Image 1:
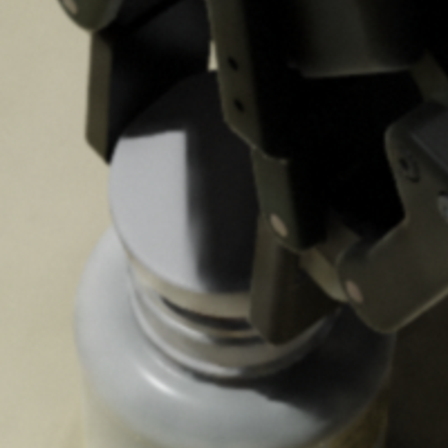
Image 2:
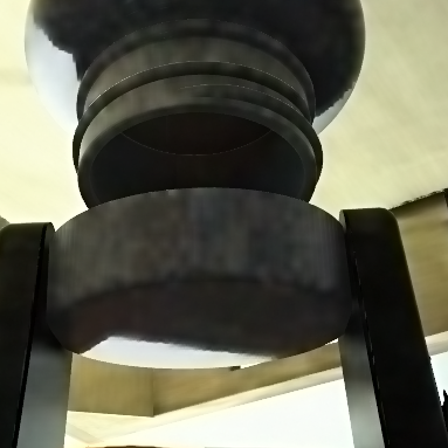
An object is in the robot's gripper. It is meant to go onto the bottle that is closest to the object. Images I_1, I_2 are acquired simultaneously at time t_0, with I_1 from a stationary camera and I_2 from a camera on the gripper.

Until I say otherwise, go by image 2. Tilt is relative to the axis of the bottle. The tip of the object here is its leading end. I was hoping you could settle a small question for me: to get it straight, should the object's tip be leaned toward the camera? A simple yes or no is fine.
No
